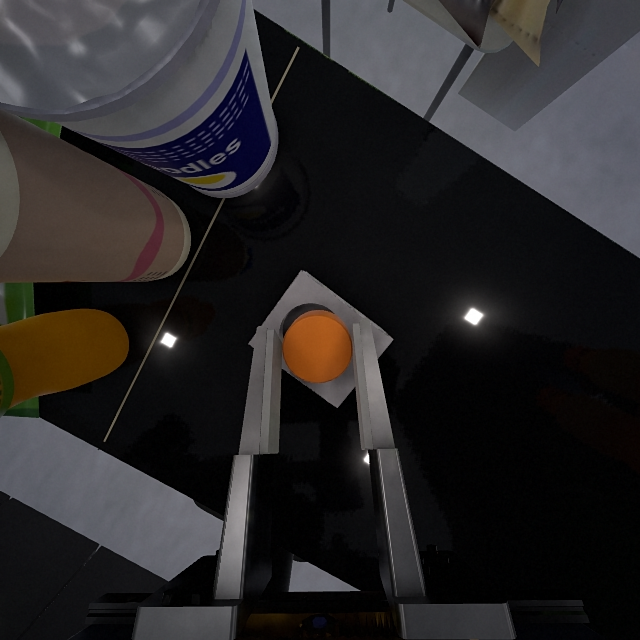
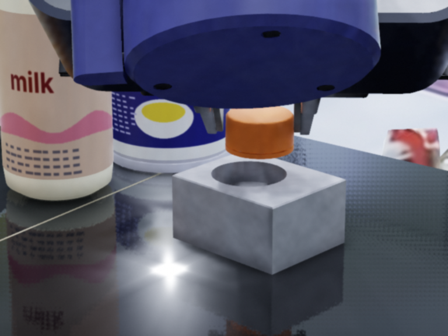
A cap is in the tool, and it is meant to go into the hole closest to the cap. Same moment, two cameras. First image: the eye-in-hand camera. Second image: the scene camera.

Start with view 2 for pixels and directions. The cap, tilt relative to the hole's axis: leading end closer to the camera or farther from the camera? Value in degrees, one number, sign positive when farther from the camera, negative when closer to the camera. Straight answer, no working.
0
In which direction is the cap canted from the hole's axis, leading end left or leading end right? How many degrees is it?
0 deg
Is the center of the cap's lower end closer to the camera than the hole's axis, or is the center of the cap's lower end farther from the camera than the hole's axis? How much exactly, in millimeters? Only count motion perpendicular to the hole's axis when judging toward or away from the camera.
closer, 0.9 mm
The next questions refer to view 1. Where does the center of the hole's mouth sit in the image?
(310, 335)
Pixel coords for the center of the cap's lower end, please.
(318, 341)
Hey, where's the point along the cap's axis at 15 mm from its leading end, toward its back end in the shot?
(317, 348)
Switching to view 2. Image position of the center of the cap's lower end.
(259, 148)
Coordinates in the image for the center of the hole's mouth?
(248, 173)
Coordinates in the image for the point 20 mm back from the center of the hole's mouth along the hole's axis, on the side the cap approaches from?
(249, 133)
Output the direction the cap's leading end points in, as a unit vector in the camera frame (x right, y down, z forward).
[0.00, 0.94, 0.33]
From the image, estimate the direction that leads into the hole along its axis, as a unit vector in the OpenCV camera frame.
[0.00, 0.94, 0.33]
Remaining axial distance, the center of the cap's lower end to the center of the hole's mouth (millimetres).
12.8 mm
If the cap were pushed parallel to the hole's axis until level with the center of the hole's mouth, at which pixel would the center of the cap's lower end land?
(259, 174)
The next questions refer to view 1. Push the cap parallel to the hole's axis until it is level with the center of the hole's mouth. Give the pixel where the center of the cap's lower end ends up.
(319, 335)
